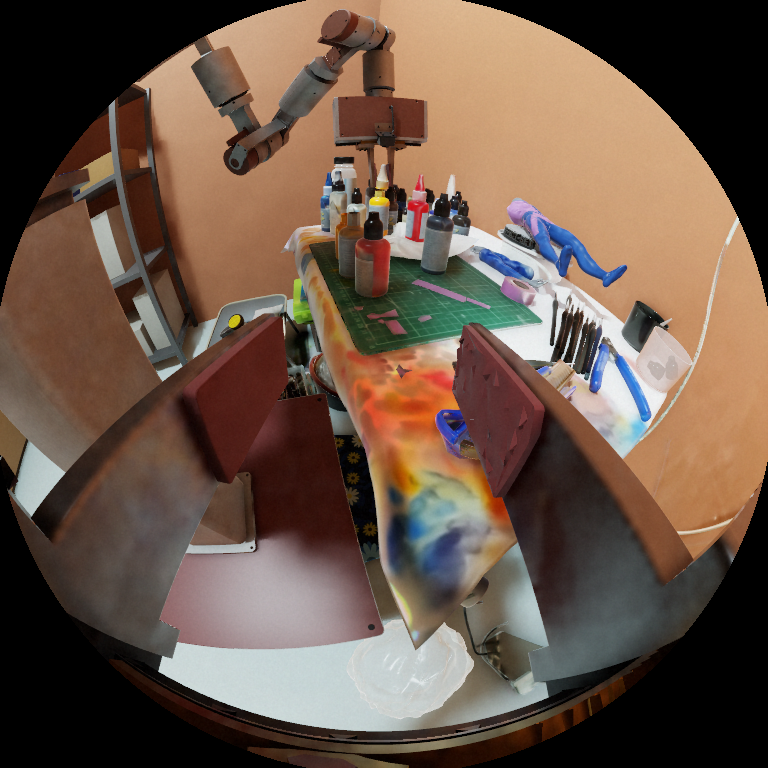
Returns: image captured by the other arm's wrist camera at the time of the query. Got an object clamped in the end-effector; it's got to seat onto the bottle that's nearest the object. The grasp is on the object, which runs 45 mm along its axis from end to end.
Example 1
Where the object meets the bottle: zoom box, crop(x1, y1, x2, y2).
crop(340, 130, 440, 230)
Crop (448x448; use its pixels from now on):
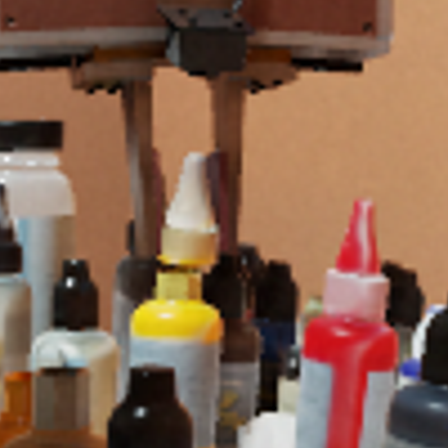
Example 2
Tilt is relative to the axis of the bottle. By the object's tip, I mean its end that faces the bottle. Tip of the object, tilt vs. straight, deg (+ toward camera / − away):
-9°
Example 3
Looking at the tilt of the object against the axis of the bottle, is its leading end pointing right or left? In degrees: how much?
2° left
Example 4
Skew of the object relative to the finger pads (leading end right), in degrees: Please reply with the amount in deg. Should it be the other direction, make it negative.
-3
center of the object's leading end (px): [186, 259]
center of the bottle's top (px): [179, 272]
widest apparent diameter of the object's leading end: 59 px
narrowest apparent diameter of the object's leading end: 14 px
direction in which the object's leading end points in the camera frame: [-0.09, 0.55, 0.83]
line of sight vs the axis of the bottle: 84°
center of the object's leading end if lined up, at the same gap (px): [180, 261]
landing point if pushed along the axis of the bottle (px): [185, 270]
